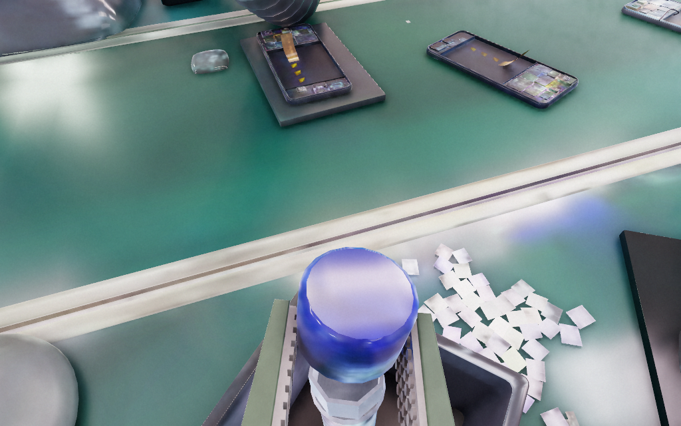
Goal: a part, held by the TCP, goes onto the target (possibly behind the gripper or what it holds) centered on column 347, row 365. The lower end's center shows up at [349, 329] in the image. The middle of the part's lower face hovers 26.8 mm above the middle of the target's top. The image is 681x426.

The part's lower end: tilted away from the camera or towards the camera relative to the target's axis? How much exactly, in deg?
Towards, 5°
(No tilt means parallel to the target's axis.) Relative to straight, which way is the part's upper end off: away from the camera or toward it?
Its upper end is off away from the camera.
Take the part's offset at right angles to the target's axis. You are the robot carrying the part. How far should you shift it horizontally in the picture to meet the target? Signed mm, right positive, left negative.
-1.1 mm
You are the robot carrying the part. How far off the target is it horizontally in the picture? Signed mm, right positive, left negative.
+1.1 mm
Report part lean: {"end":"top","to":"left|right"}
{"end":"top","to":"right"}
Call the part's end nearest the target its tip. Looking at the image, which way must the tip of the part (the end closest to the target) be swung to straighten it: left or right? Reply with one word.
right
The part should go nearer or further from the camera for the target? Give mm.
Nearer, 1.5 mm.
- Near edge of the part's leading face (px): [351, 383]
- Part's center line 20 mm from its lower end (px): [359, 293]
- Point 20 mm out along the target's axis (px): [346, 343]
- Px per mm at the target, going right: 2.7
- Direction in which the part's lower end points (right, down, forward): [-0.13, 0.71, 0.69]
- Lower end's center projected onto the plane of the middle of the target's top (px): [349, 360]
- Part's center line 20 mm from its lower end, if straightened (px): [348, 298]
